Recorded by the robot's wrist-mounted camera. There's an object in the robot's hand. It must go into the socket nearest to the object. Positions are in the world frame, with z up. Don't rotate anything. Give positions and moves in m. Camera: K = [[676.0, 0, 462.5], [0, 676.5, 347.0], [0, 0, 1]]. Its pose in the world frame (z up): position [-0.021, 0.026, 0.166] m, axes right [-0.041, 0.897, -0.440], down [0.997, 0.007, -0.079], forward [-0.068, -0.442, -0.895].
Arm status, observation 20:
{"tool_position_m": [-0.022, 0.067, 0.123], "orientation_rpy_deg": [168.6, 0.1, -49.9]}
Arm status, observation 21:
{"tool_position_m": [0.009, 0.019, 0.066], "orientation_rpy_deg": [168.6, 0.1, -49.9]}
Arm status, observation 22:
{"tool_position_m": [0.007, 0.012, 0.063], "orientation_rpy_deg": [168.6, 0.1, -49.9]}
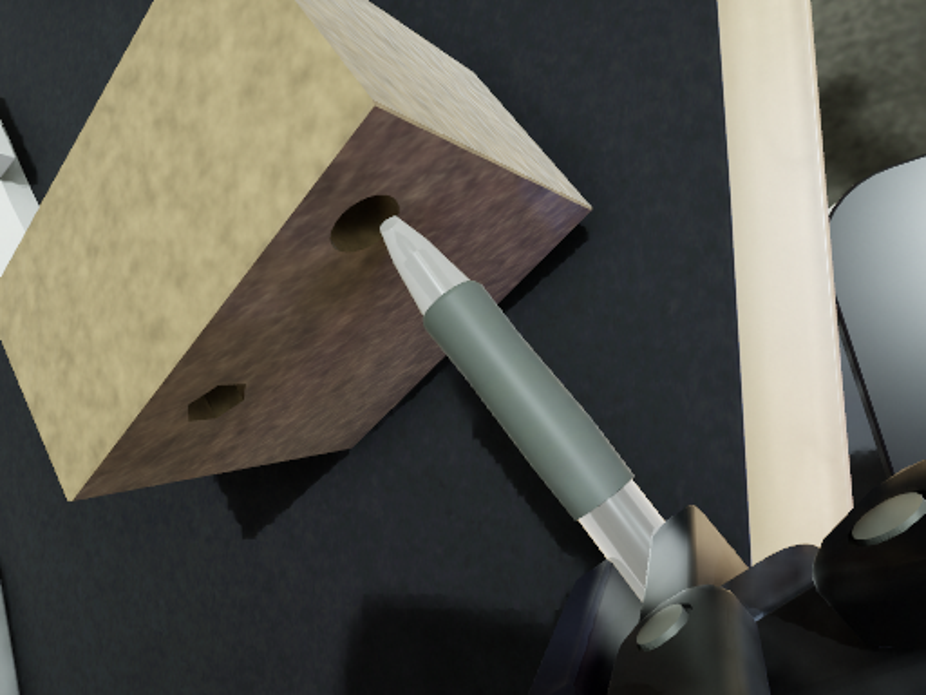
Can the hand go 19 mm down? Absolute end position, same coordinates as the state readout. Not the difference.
[0.007, 0.012, 0.044]

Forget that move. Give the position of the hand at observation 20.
[-0.022, 0.067, 0.123]
